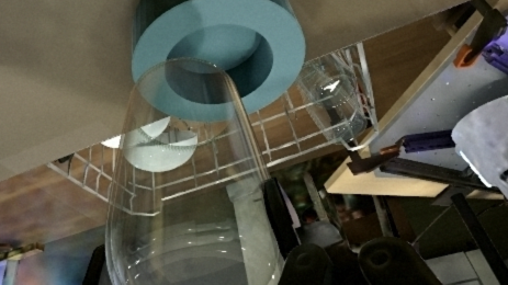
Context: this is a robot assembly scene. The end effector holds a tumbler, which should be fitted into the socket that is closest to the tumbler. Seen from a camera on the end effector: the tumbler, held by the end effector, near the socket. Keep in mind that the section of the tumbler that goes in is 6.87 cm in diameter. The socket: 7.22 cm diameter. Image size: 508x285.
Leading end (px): (184, 105)
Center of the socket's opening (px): (218, 68)
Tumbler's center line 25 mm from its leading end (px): (186, 131)
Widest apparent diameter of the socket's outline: 110 px
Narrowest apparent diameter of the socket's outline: 78 px
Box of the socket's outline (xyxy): [164, 24, 273, 104]
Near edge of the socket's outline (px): (214, 25)
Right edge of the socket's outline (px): (273, 59)
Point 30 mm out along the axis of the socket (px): (225, 102)
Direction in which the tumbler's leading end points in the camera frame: [-0.05, -0.53, 0.85]
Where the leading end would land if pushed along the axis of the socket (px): (180, 69)
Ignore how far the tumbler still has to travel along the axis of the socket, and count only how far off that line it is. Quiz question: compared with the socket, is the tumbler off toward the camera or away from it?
Toward it
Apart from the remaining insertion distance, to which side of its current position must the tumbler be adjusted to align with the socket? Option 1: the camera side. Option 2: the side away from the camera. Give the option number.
2
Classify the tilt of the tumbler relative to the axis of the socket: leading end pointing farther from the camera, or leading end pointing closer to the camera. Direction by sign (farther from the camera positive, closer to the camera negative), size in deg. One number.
15
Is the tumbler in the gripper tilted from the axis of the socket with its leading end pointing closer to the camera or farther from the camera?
Farther
